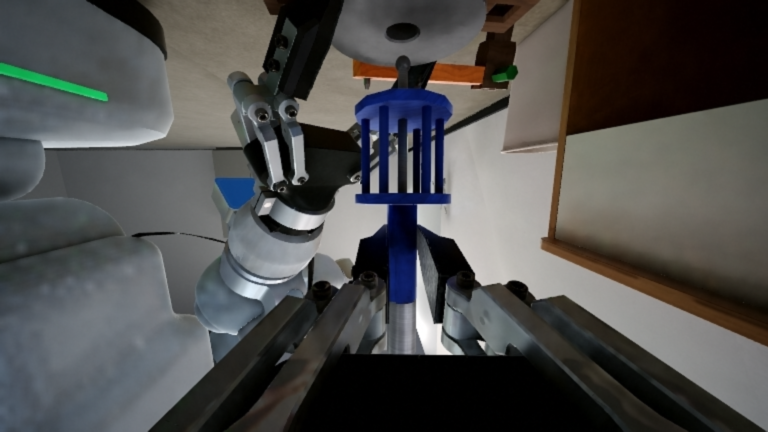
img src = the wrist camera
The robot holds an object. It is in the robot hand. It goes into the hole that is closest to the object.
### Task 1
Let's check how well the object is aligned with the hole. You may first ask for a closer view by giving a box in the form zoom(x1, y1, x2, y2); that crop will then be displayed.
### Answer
zoom(350, 0, 490, 140)
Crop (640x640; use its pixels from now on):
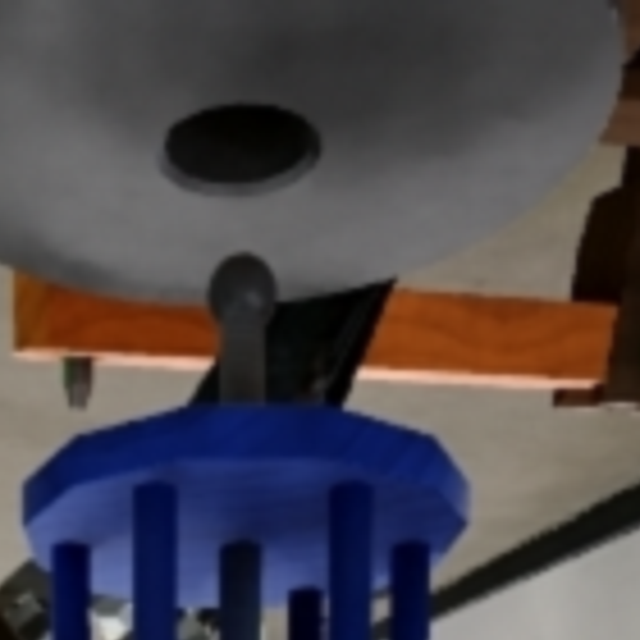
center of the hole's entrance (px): (238, 153)
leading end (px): (242, 258)
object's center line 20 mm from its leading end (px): (241, 440)
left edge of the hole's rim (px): (161, 157)
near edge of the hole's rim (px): (238, 106)
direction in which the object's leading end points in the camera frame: [0.00, -1.00, -0.06]
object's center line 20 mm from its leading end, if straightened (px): (241, 448)
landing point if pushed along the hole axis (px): (242, 145)
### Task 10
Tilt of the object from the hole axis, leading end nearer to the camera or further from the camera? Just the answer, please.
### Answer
further
